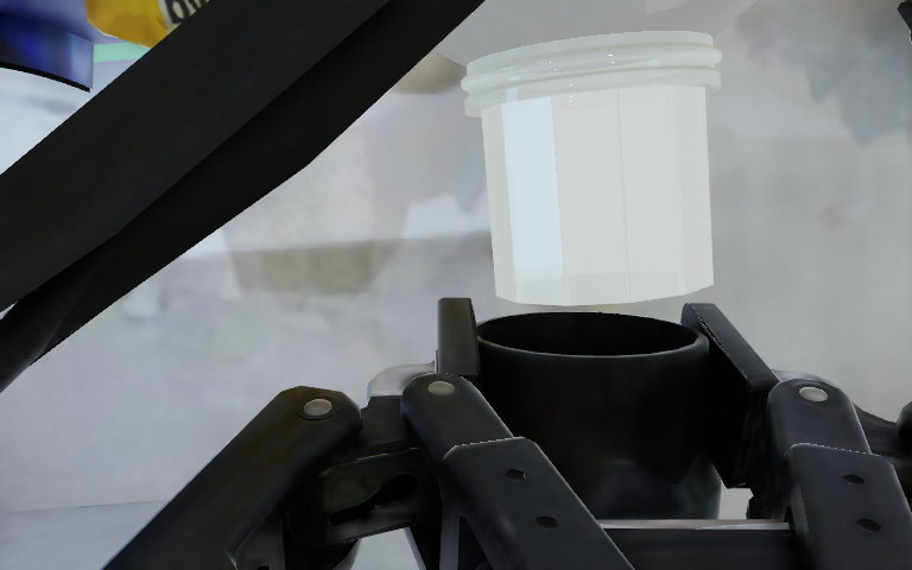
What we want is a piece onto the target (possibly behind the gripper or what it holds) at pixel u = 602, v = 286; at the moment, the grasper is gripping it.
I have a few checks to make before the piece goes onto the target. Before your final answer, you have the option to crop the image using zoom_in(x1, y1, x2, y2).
zoom_in(340, 90, 820, 570)
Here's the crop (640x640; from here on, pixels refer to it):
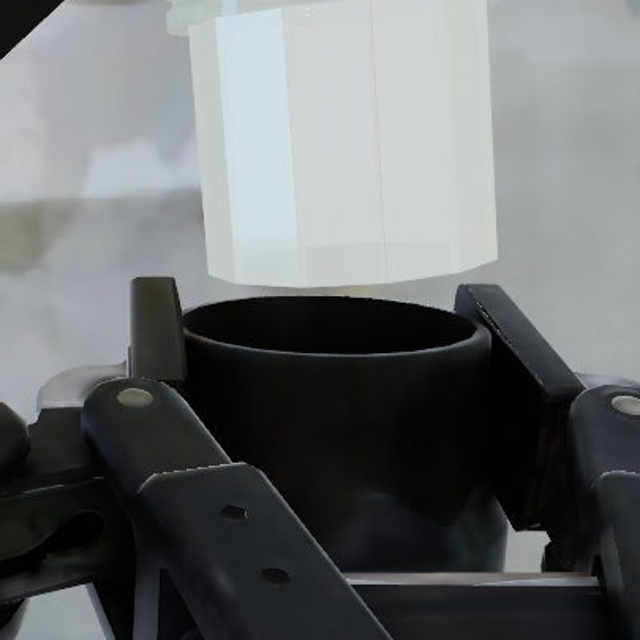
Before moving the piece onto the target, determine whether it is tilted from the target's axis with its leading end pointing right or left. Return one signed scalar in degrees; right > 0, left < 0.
5
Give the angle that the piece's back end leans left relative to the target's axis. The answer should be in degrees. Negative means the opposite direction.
5
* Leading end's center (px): (325, 320)
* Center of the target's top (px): (350, 261)
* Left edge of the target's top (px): (209, 270)
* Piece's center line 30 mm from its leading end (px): (321, 514)
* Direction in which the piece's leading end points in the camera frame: [-0.01, -0.99, -0.14]
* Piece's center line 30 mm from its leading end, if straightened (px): (338, 514)
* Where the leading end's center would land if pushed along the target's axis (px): (321, 263)
